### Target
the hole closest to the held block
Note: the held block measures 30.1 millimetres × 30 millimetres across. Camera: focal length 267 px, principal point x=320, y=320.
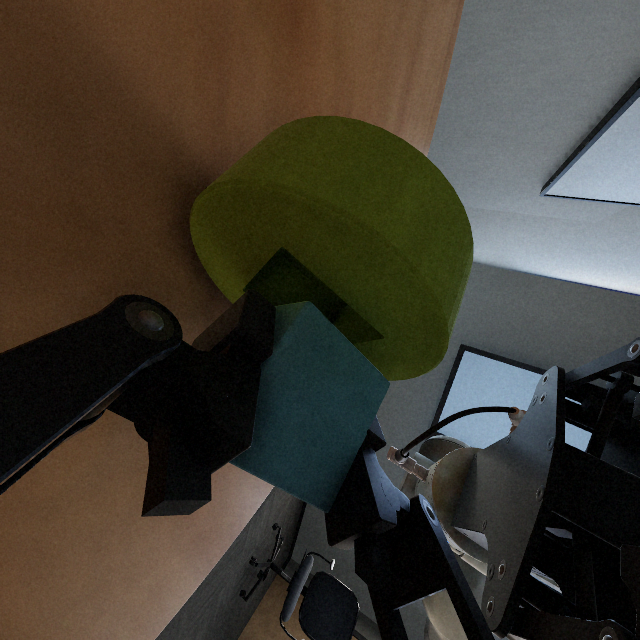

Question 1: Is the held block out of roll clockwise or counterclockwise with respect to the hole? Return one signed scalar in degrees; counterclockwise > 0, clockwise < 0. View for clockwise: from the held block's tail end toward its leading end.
-9
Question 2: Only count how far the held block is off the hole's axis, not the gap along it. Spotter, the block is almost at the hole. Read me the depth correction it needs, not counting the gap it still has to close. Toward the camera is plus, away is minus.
+2.2 mm
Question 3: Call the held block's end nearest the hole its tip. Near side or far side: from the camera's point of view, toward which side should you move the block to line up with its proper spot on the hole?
Near side
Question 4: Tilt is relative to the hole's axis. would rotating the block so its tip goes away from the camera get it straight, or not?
yes
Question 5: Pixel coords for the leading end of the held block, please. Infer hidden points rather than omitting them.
x=316, y=342
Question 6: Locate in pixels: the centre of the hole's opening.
x=305, y=311
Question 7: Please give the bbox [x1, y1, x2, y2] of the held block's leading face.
[252, 299, 392, 383]
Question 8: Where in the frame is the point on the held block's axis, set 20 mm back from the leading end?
x=272, y=411
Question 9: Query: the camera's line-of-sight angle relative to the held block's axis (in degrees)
72
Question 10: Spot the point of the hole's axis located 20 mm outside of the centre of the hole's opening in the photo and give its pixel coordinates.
x=263, y=377
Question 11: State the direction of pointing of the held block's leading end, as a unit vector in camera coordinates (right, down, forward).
[0.51, -0.77, 0.38]
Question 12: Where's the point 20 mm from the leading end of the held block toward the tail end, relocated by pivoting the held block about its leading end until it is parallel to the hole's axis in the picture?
x=275, y=413
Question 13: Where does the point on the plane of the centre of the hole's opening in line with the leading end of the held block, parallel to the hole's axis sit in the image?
x=325, y=327
